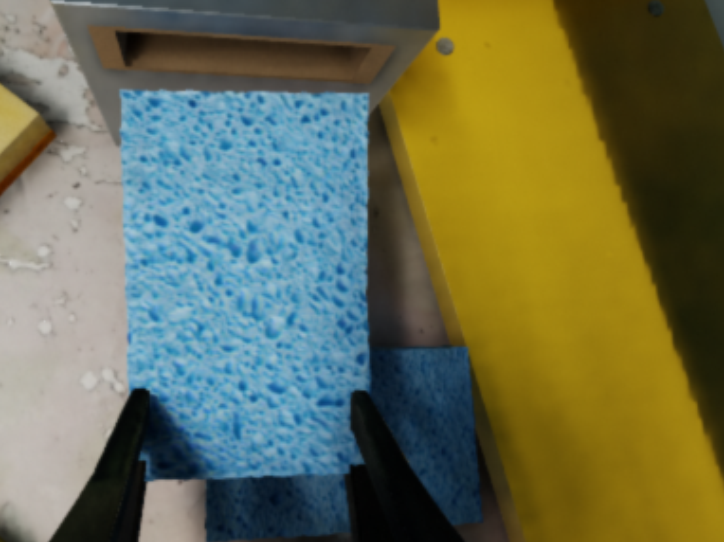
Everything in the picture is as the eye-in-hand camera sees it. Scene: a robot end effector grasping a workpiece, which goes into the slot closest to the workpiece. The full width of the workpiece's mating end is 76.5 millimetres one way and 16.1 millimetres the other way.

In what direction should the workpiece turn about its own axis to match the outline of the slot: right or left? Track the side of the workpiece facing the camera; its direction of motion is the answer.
Right
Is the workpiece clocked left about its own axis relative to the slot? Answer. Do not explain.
Yes
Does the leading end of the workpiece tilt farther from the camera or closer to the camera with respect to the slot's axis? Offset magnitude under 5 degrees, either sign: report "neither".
Closer
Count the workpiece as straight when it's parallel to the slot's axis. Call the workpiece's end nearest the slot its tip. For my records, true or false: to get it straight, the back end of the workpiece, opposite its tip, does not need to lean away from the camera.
True
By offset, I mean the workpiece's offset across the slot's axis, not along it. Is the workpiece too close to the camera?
No.
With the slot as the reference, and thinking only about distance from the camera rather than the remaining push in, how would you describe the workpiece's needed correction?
Closer to the camera
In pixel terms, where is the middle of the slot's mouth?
x=244, y=57
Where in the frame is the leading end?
x=244, y=99
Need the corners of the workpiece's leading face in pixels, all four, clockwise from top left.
x=118, y=89, x=369, y=89, x=352, y=108, x=130, y=108
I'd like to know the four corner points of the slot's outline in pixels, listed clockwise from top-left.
x=114, y=30, x=372, y=47, x=351, y=80, x=124, y=66
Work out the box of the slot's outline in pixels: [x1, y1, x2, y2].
[114, 30, 372, 80]
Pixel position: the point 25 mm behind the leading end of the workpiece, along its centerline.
x=245, y=177
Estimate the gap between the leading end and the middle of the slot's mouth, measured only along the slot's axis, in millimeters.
12.0
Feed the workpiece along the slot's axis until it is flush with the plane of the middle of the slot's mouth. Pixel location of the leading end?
x=244, y=65
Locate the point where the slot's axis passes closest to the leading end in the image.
x=244, y=92
